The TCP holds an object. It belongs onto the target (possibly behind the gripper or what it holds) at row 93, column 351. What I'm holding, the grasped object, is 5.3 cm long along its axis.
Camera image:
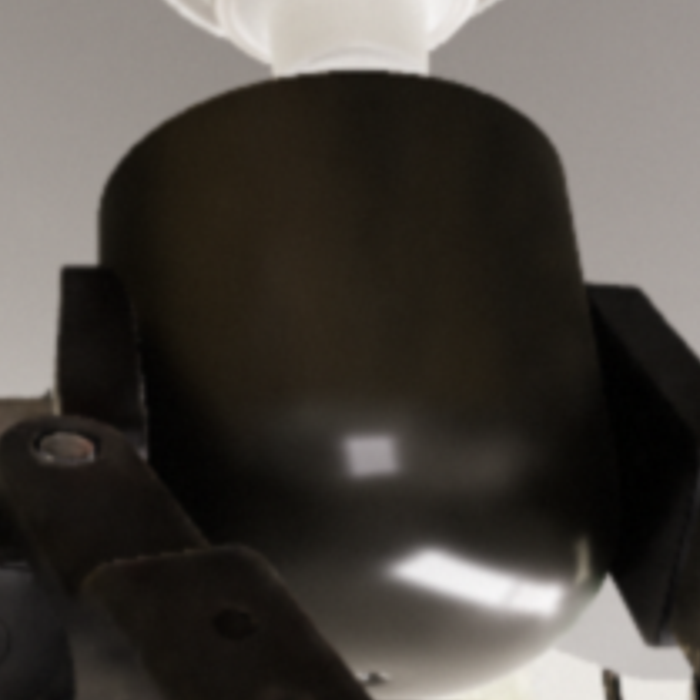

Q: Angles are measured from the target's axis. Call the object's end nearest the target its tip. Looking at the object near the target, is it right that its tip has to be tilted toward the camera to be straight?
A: Yes
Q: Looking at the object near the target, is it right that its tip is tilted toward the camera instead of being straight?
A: No
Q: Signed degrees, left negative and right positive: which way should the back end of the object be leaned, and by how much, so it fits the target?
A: -2°
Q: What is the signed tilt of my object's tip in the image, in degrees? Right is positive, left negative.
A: -2°
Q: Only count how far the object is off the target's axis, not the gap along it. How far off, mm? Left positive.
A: 3.5 mm
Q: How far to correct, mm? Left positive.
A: -3.5 mm
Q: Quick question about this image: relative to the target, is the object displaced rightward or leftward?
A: It's displaced leftward.
